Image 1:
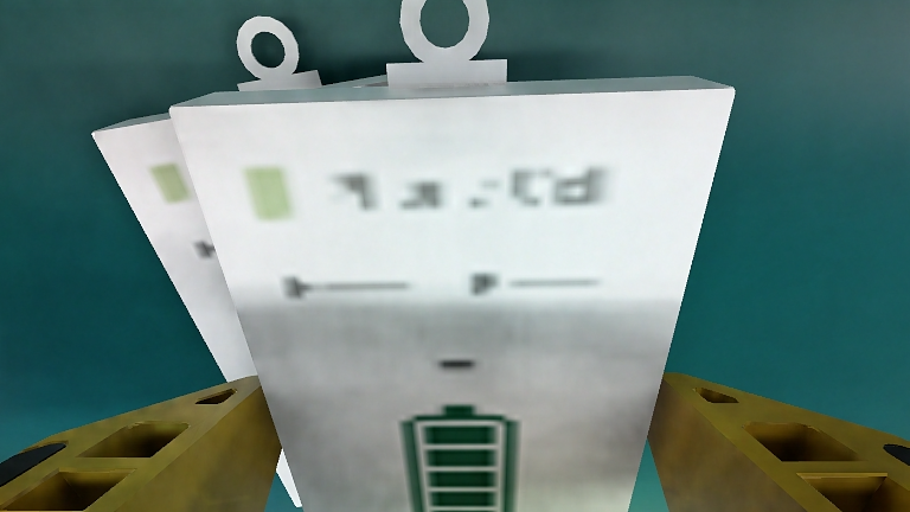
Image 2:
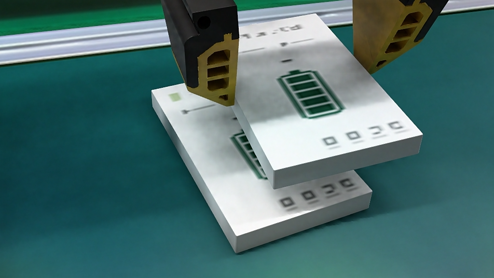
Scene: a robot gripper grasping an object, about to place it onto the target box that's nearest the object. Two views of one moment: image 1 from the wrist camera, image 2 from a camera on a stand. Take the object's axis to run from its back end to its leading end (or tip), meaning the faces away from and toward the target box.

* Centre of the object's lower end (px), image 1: (460, 384)
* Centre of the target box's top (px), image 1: (354, 347)
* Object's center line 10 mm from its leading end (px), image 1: (459, 418)
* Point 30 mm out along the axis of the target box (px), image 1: (331, 439)
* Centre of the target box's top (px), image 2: (251, 135)
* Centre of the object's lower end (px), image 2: (297, 96)
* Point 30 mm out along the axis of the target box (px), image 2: (253, 92)
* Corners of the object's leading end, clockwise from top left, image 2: (202, 51), (314, 30), (419, 154), (273, 190)
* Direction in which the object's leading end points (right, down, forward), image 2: [0.02, 0.76, 0.65]
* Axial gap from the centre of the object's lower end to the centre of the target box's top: 19.6 mm
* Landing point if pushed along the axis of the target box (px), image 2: (294, 123)
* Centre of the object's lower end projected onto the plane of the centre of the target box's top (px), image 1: (457, 331)

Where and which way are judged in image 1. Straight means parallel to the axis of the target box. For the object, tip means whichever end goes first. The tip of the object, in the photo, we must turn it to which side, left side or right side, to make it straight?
left

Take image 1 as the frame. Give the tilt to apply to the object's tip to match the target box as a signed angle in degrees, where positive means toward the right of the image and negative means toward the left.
-3°

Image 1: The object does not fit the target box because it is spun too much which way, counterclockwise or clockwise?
clockwise

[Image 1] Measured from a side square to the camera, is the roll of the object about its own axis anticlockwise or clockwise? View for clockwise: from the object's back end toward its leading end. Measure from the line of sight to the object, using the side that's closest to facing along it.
Anticlockwise

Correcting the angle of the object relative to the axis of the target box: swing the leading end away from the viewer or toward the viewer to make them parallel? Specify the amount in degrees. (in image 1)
Away, 1°

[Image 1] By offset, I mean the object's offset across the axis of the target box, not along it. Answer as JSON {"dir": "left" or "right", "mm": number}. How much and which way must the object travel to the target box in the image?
{"dir": "left", "mm": 27.5}

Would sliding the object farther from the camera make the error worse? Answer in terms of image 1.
No

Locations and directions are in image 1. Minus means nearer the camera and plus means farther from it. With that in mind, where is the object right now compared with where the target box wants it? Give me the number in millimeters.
-8.5 mm
